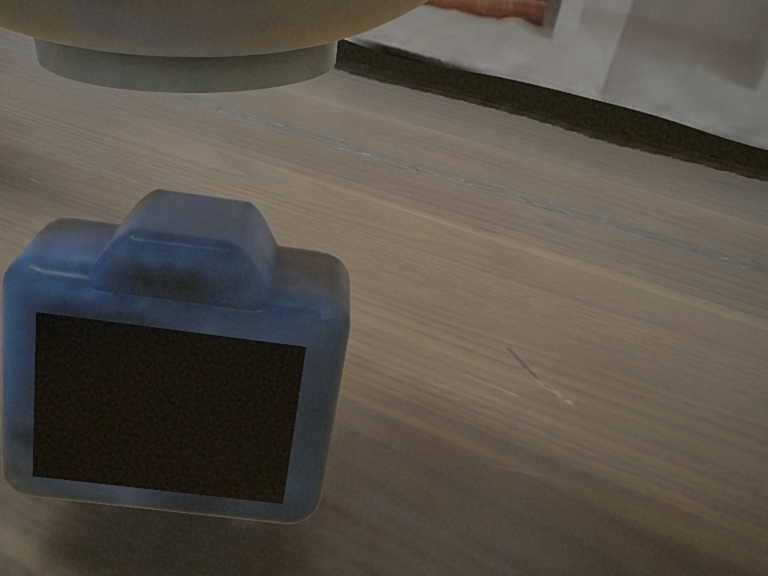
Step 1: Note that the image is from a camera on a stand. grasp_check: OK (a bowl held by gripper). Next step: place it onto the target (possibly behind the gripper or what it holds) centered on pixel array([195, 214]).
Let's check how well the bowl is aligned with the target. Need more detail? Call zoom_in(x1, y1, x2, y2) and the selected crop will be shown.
zoom_in(0, 0, 450, 450)
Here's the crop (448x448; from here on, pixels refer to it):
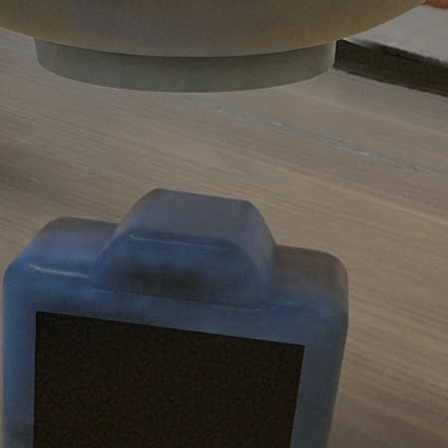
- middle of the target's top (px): (194, 213)
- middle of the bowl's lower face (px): (190, 54)
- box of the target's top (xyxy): [119, 182, 257, 248]
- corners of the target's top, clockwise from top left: (151, 182), (257, 198), (243, 248), (119, 231)
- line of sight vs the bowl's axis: 77.3°
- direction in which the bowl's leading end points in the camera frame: [-0.05, 0.89, 0.45]
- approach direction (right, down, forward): [-0.17, 0.91, 0.38]
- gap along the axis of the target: 28 mm
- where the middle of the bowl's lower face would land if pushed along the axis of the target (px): (178, 194)
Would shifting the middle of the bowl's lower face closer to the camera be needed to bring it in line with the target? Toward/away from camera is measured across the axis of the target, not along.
yes
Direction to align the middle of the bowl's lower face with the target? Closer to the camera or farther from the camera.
closer
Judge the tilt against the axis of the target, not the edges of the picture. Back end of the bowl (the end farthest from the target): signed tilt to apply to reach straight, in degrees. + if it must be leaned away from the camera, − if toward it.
2.7°
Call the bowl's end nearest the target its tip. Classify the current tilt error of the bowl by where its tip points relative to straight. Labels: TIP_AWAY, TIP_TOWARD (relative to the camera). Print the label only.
TIP_AWAY
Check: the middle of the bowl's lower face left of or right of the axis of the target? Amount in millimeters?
3 mm left
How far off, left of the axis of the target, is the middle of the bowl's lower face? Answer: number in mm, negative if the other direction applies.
3
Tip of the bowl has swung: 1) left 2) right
2
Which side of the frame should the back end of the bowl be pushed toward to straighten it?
Right
